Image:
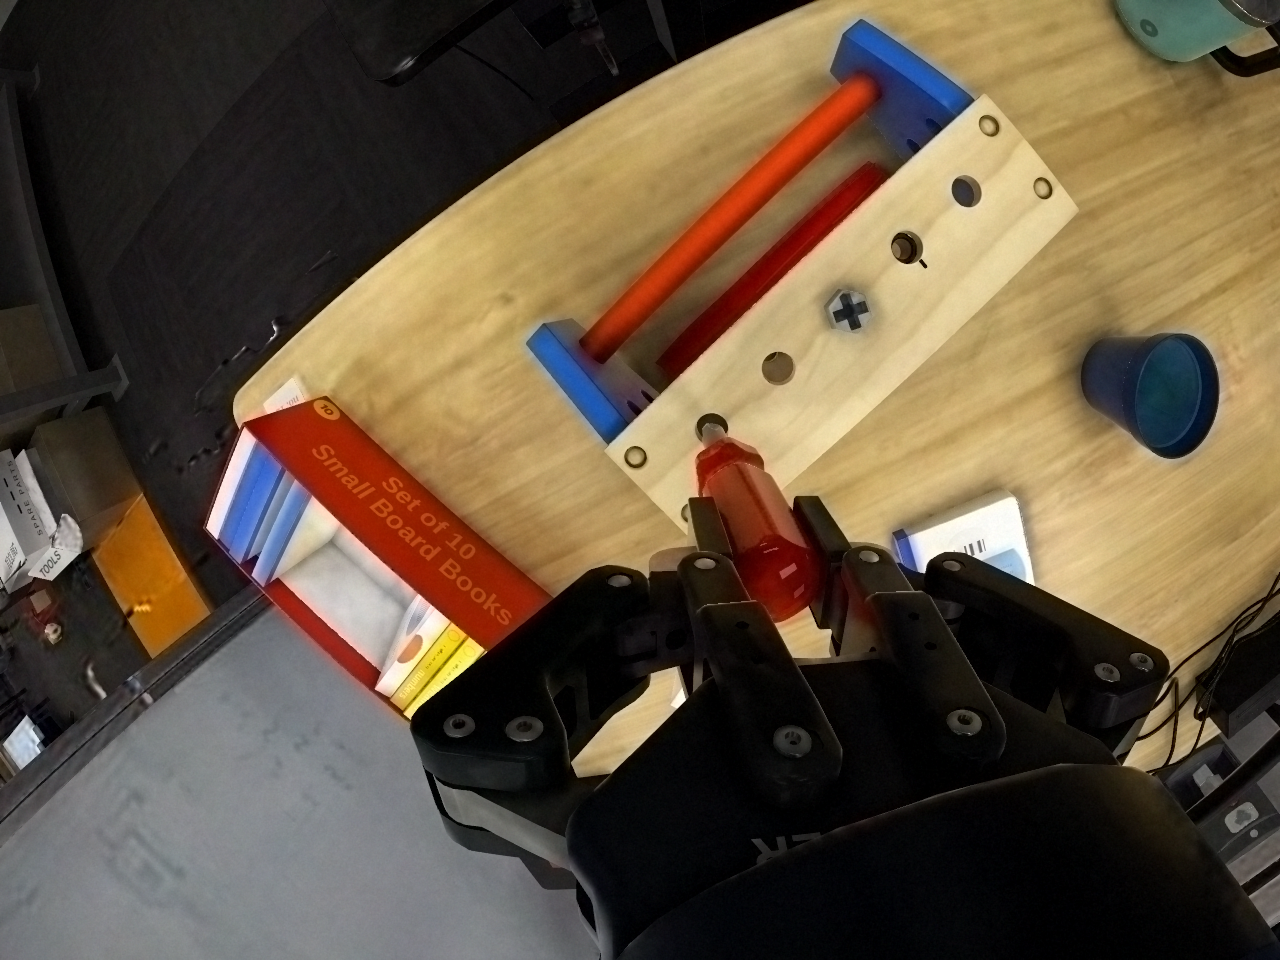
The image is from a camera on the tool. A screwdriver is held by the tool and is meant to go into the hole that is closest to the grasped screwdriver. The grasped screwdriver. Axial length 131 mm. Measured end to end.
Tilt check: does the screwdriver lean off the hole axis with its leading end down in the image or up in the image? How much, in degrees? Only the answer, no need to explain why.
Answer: Up, 4°

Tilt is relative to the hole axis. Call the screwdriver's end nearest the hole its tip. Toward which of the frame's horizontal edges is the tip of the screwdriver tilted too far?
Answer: Toward the top edge

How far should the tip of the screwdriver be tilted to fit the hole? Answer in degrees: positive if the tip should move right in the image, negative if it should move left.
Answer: +10°

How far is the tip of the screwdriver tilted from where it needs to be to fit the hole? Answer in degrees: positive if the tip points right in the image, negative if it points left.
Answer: -10°

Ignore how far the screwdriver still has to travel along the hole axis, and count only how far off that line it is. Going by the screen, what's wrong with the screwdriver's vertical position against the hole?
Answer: It's high

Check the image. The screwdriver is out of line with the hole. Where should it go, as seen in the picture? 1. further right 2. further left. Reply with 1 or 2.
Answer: 1

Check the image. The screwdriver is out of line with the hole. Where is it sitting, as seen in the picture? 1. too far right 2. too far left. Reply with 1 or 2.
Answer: 2
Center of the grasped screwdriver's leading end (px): [709, 427]
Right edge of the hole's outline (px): [728, 430]
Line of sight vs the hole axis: 13°
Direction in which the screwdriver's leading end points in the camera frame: [-0.02, -0.37, 0.93]

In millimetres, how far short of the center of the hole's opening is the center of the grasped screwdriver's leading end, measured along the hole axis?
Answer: Hard to tell from nearly end-on: roughly 0 to 23 mm. A side view would settle it.
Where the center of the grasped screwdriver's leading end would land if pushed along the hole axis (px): [709, 423]
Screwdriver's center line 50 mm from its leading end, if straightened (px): [702, 457]
